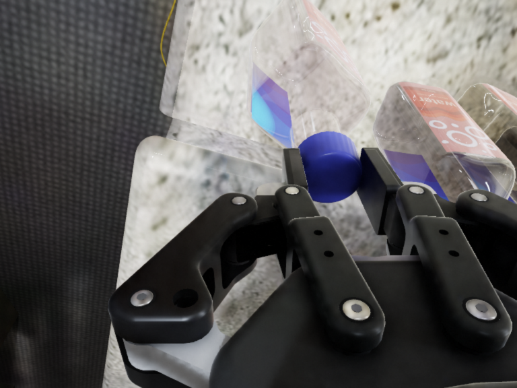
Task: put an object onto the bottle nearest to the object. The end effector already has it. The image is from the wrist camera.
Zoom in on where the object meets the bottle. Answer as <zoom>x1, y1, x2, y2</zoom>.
<zoom>230, 90, 360, 220</zoom>
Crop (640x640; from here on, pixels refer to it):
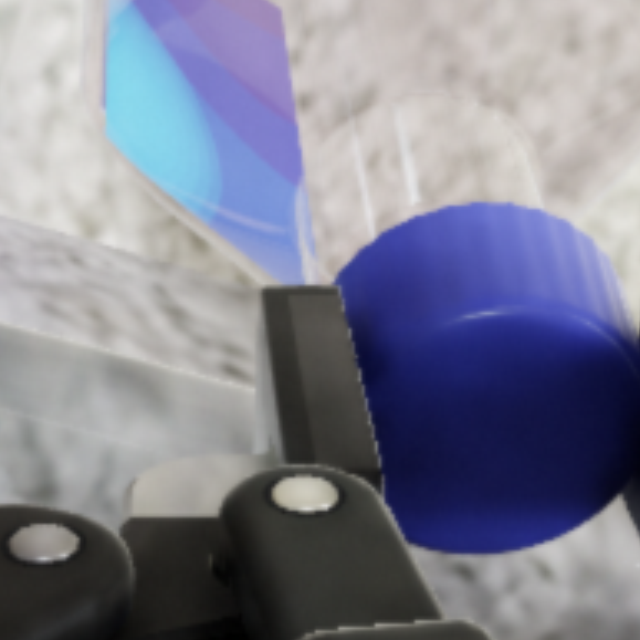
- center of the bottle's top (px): [437, 311]
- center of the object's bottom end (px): [469, 338]
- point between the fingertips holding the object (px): [485, 383]
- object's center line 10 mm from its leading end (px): [483, 398]
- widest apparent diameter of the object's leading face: 318 px
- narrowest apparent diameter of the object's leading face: 253 px
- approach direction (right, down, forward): [0.00, -0.64, 0.77]

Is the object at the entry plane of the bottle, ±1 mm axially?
no
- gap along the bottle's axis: 3 mm
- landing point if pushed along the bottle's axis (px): [465, 322]
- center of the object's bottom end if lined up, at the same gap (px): [441, 327]

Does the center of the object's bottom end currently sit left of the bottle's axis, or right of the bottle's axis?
right

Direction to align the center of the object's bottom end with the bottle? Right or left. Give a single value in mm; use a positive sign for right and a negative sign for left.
-2

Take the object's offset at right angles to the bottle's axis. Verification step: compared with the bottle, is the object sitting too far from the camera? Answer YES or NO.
YES

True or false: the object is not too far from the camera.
False
